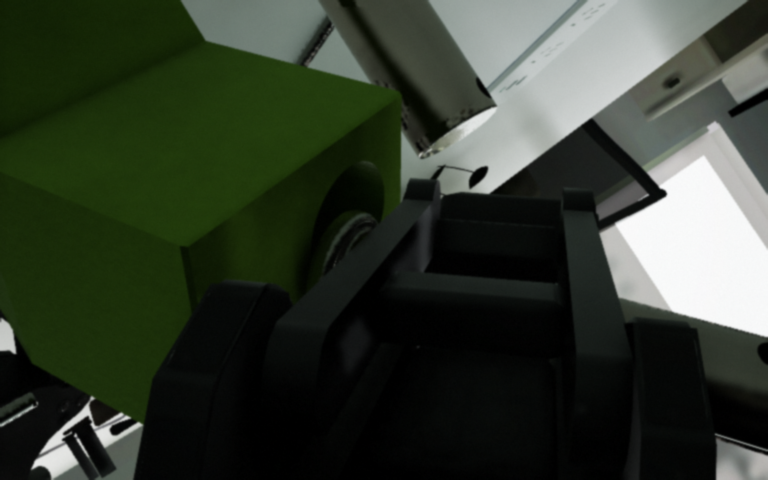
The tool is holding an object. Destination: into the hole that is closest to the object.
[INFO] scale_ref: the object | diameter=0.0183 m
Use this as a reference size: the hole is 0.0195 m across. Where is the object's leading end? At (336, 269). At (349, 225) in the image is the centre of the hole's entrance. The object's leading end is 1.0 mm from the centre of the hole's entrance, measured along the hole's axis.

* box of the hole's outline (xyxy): [310, 161, 384, 287]
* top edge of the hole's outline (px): (372, 163)
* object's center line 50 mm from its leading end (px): (689, 372)
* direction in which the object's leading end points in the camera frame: [-0.89, -0.24, 0.38]
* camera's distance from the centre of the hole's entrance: 12.2 cm
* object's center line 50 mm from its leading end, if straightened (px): (679, 401)
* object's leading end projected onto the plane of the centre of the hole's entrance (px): (330, 267)
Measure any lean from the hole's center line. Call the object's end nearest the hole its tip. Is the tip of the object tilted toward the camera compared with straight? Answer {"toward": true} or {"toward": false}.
{"toward": true}
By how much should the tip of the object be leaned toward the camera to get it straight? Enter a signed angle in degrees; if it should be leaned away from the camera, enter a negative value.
-3°
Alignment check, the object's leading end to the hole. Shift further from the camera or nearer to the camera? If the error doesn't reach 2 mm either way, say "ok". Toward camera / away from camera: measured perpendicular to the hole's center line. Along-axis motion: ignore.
ok
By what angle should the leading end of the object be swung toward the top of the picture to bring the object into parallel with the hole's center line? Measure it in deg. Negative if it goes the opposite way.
4
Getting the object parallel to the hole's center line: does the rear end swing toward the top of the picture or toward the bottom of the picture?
down
